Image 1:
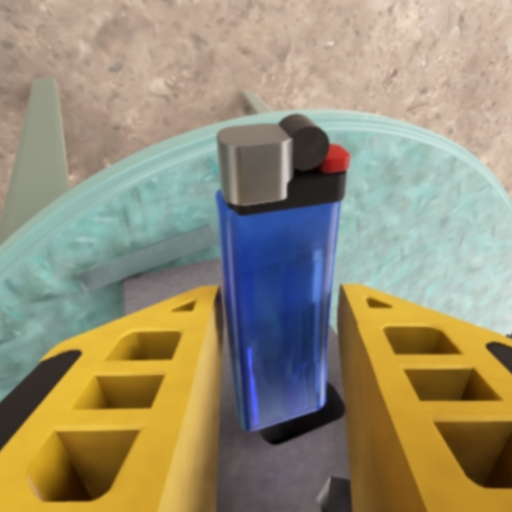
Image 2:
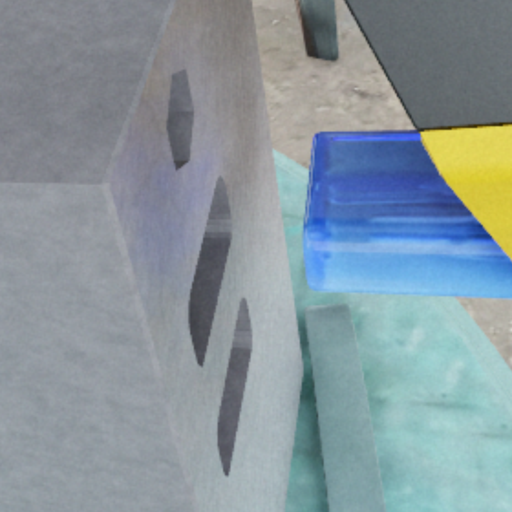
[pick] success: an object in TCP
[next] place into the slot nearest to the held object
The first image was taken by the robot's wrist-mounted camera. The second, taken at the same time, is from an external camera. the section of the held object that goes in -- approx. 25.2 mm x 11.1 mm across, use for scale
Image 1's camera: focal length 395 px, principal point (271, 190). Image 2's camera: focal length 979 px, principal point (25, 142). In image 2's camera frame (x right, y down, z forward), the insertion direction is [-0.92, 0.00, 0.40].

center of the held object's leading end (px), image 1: (280, 403)
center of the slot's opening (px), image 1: (300, 411)
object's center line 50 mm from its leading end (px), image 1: (282, 259)
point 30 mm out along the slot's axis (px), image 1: (305, 340)
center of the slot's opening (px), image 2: (211, 265)
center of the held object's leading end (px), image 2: (309, 207)
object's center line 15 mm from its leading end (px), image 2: (428, 207)
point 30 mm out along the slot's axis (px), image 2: (447, 277)
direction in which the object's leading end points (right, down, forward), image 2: [-0.92, 0.03, 0.40]
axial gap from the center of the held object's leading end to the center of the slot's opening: 1.26 cm
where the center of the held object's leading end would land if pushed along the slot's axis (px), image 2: (218, 205)
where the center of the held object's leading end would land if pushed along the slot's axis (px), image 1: (279, 432)
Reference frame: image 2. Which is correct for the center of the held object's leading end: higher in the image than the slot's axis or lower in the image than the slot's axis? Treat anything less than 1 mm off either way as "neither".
higher
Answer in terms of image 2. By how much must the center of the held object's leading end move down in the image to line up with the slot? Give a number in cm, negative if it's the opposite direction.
0.84
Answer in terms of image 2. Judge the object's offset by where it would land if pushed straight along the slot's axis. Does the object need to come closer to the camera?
Yes.
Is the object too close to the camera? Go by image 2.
No.
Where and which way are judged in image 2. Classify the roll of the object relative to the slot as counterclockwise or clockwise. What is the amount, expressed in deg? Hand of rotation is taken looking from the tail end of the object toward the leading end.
clockwise, 5 degrees
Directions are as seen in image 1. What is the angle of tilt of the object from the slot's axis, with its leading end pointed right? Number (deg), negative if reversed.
0
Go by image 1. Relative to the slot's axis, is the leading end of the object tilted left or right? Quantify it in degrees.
0 degrees
